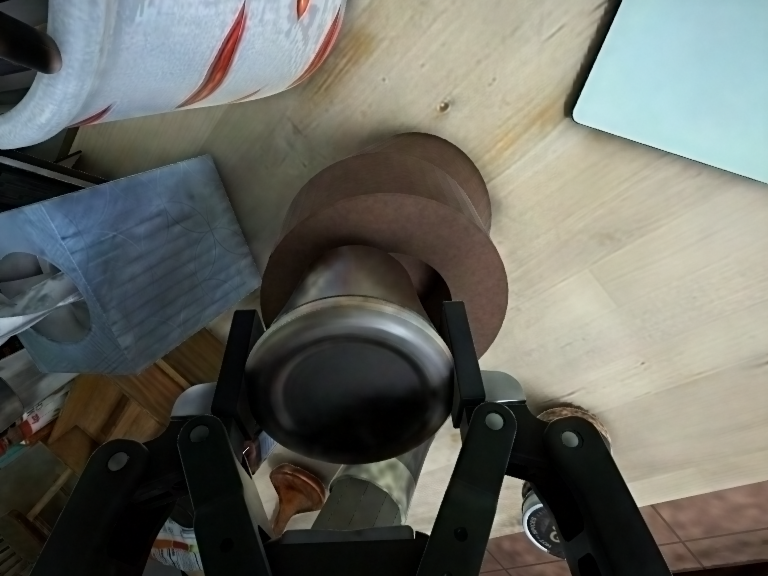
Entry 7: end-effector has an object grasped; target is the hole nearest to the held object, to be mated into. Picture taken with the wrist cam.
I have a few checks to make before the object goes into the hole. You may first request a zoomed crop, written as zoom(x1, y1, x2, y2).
zoom(100, 90, 520, 510)
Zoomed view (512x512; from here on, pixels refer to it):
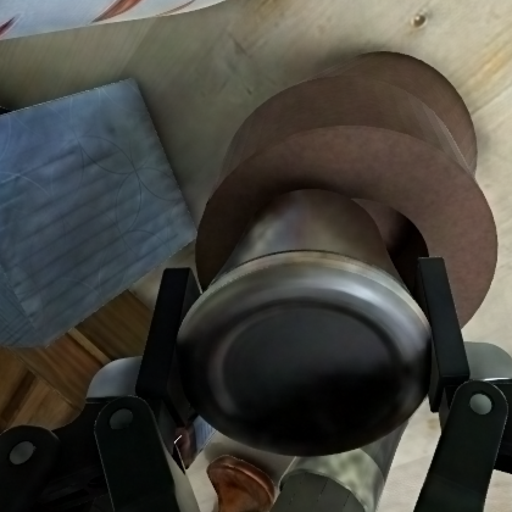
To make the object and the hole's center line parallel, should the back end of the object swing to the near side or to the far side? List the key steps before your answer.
Leading end at [312, 251]
50 mm back along its center line: [308, 348]
If it were straight, that would be at [309, 355]
The difference has a component of 6.8 px to the near side
At about 2.76 px/mm, that's 6.8 / 2.76 = 2.5 mm
Its back end leans asin(2.5 / 50) = 3° that way, so its leading end points to the far side
Final answer: far side
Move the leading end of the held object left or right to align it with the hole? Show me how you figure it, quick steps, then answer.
Leading end at [312, 251], hole at [347, 270]
Gap along the axis ≈ 12.2 mm
Pushed straight in, it lands at [312, 233]
Its miss has a component of 34.1 px left
Scale that way ≈ 2.68 px/mm
Offset = 34.1 / 2.68 = 12.7 mm
Final answer: right
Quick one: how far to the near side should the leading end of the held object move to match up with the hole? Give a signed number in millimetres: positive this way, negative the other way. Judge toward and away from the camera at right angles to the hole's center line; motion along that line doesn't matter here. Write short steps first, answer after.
Leading end at [312, 251], hole at [347, 270]
Gap along the axis ≈ 12.2 mm
Pushed straight in, it lands at [312, 233]
Its miss has a component of 37.5 px to the near side
Scale that way ≈ 2.23 px/mm
Offset = 37.5 / 2.23 = 16.8 mm
Final answer: -16.8
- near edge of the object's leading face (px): [309, 186]
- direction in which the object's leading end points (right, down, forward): [-0.03, -0.50, 0.87]
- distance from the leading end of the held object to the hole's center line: 21.1 mm
